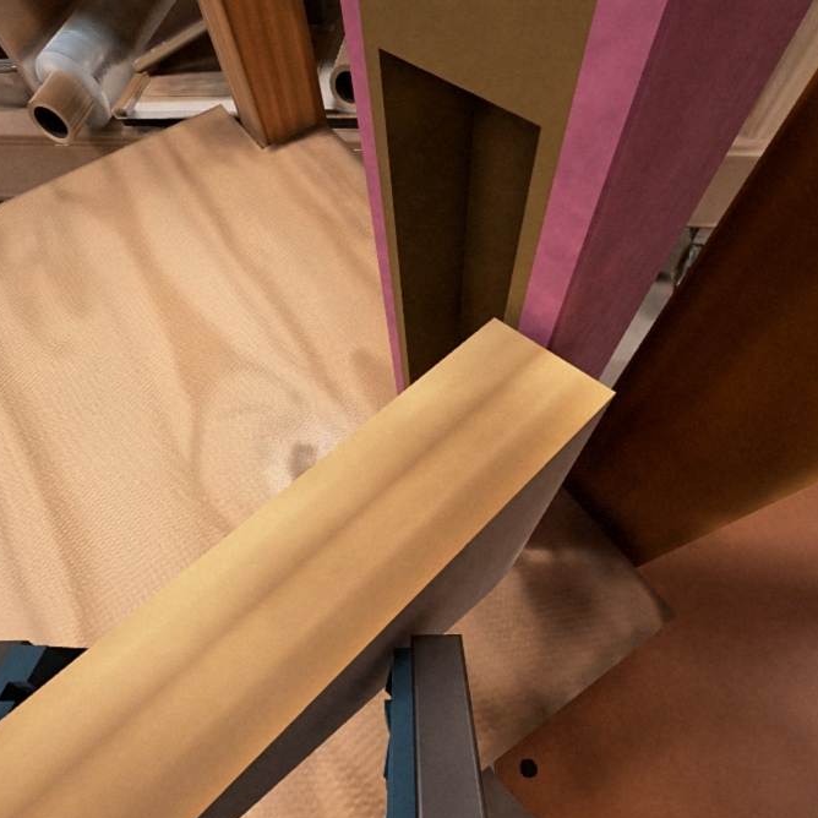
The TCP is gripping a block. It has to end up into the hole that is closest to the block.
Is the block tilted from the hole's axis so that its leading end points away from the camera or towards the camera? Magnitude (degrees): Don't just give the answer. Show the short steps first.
If it were straight, the block would be seen about 69° from end-on
It's seen about 65° from end-on
Its rear end leans 69 - 65 = 4° towards the camera, so its leading end points away from the camera
Answer: 4° away

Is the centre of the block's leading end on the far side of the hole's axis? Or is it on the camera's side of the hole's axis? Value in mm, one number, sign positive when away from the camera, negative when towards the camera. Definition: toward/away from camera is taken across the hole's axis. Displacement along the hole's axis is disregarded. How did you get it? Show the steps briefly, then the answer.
Leading end at (503, 489), hole at (445, 351)
Gap along the axis ≈ 5.6 mm
Pushed straight in, it lands at (522, 471)
Its miss has a component of 23.7 px away from the camera
Scale that way ≈ 2.27 px/mm
Offset = 23.7 / 2.27 = 10.4 mm
Answer: 10.4

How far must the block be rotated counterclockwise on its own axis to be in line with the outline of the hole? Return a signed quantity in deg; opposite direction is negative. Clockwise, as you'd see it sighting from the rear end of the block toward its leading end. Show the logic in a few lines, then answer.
Across its leading end, its midline runs from (469, 462) to (540, 518)
Matched to the hole, that would run from (469, 461) to (540, 519)
So it's rolled about 2° counterclockwise
Answer: -2

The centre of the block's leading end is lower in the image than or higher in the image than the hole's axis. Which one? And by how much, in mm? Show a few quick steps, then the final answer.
Leading end at (503, 489), hole at (445, 351)
Gap along the axis ≈ 5.6 mm
Pushed straight in, it lands at (522, 471)
Its miss has a component of 141.0 px down in the image
Scale that way ≈ 5.11 px/mm
Offset = 141.0 / 5.11 = 27.6 mm
Answer: 27.6 mm lower
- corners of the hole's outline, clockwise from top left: (378, 47), (541, 126), (473, 477), (413, 424)
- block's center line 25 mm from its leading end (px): (417, 575)
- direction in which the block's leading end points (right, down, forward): [0.72, -0.63, 0.29]
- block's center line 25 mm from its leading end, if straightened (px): (414, 574)
